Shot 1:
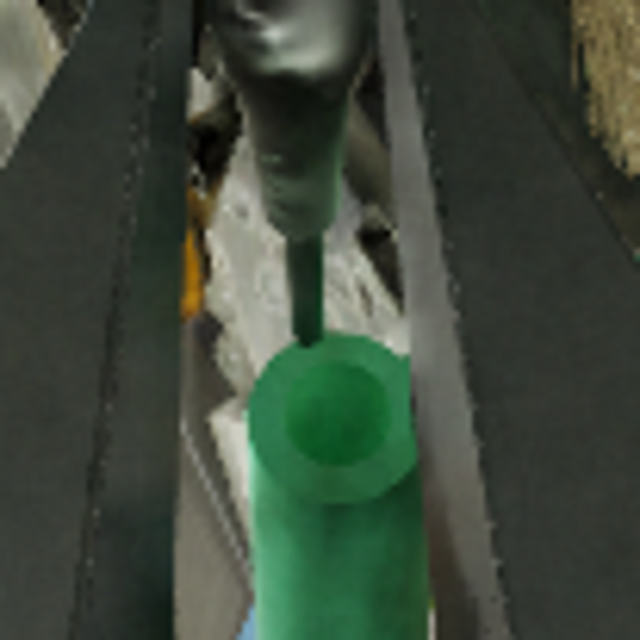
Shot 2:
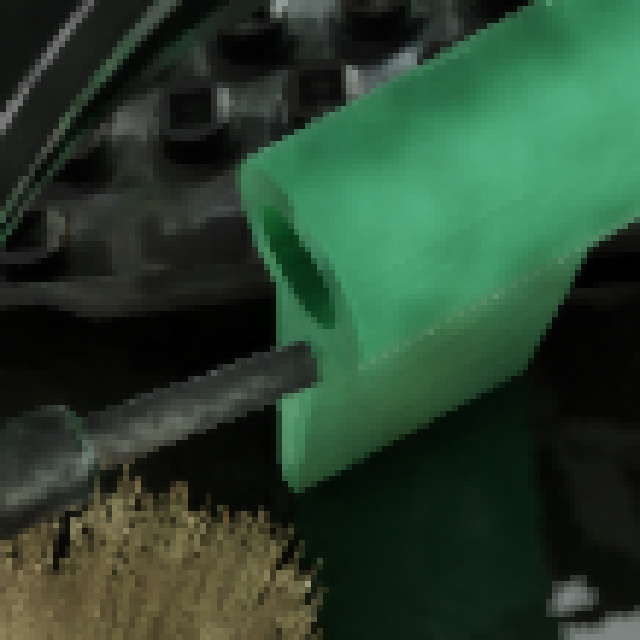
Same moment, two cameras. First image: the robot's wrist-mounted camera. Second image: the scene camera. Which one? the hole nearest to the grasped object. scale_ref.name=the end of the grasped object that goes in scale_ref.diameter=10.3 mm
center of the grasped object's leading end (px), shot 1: [308, 330]
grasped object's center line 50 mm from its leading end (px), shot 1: [290, 34]
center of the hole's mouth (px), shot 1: [337, 412]
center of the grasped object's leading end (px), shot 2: [310, 361]
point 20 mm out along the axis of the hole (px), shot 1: [333, 281]

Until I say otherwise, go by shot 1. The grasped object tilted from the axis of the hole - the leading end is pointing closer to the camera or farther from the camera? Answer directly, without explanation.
farther

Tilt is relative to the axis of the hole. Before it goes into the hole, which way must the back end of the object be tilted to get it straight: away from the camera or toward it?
The back end must be tilted 7.7° away from the camera.
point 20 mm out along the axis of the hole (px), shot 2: [109, 370]
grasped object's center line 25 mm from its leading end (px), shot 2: [54, 459]
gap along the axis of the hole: 4 mm
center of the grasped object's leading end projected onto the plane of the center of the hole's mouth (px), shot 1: [309, 353]

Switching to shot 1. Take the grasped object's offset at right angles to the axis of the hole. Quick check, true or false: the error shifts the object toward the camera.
False

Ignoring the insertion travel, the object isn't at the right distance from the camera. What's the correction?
Bring it closer to the camera.

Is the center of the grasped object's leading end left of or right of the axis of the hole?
left
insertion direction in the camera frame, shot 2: [0.88, -0.48, 0.00]
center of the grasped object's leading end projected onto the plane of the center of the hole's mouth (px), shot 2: [346, 341]
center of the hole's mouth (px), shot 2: [297, 267]

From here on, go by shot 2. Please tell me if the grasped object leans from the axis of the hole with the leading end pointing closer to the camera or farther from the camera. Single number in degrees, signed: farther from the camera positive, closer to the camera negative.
+1.4
